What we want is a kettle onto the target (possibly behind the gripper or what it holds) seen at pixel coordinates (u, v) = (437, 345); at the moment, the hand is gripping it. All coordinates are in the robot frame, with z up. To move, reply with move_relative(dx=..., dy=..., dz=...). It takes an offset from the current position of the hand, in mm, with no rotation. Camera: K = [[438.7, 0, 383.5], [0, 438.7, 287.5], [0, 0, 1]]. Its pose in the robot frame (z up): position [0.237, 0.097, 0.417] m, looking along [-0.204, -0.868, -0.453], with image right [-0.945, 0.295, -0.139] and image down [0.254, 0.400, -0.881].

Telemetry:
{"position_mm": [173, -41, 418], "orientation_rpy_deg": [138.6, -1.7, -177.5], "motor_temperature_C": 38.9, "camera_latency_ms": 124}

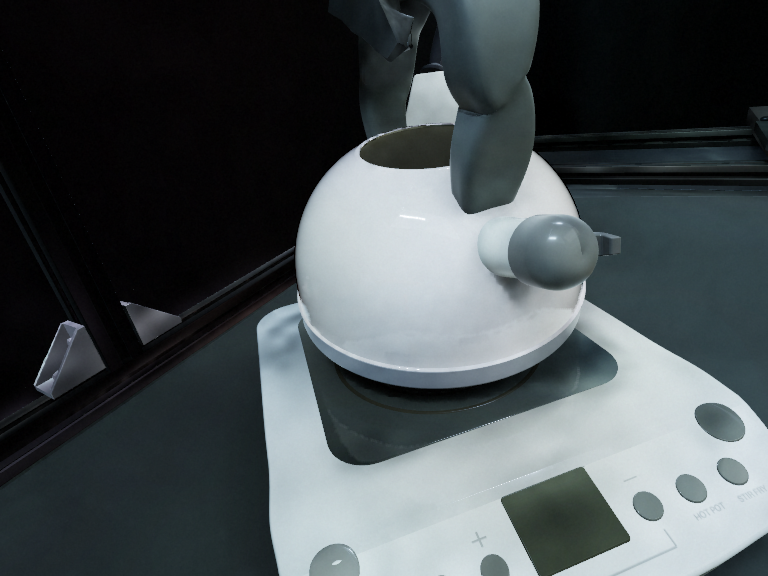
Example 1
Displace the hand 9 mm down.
move_relative(dx=0, dy=0, dz=-9)
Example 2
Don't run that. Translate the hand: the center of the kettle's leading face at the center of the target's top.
move_relative(dx=9, dy=20, dz=-17)
